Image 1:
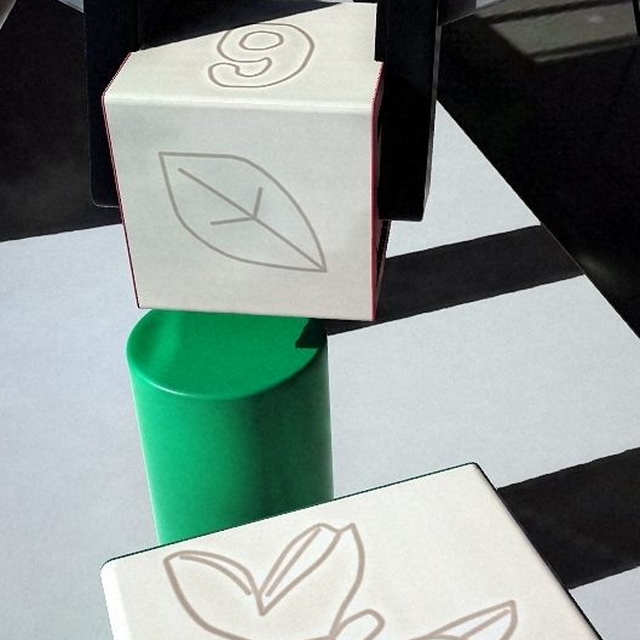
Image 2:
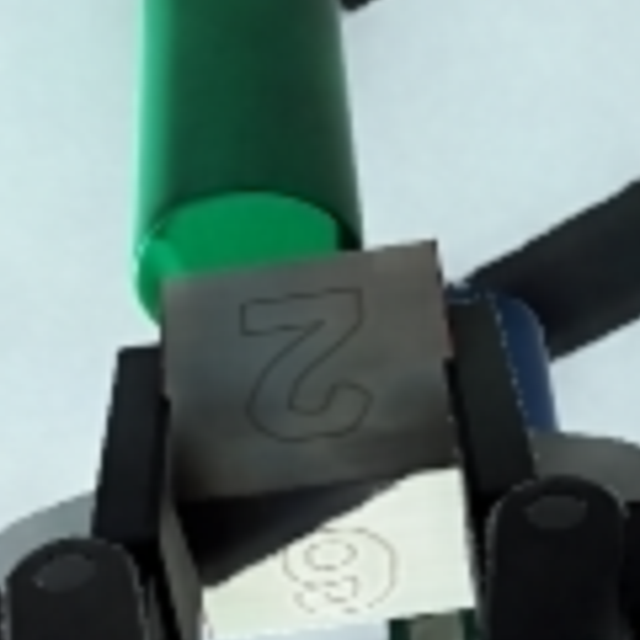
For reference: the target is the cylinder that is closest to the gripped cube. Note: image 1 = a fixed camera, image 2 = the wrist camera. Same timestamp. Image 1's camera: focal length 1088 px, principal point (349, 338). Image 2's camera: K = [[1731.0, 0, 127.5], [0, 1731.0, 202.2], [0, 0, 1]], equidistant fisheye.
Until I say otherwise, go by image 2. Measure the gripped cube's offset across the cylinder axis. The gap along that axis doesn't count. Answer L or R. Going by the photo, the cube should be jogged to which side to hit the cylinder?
L
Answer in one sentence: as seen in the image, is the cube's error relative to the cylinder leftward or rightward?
Its error is rightward.
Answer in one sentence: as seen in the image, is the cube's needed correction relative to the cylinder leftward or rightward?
Its needed correction is leftward.
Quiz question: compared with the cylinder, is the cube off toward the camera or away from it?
Toward it
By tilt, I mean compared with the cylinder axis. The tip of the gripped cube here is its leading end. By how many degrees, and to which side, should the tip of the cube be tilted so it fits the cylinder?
2° to the right
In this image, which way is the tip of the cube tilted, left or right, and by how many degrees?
Left, 2 degrees
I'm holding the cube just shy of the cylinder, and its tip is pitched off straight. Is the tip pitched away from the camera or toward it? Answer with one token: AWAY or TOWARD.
TOWARD
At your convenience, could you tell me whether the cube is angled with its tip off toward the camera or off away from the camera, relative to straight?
Toward
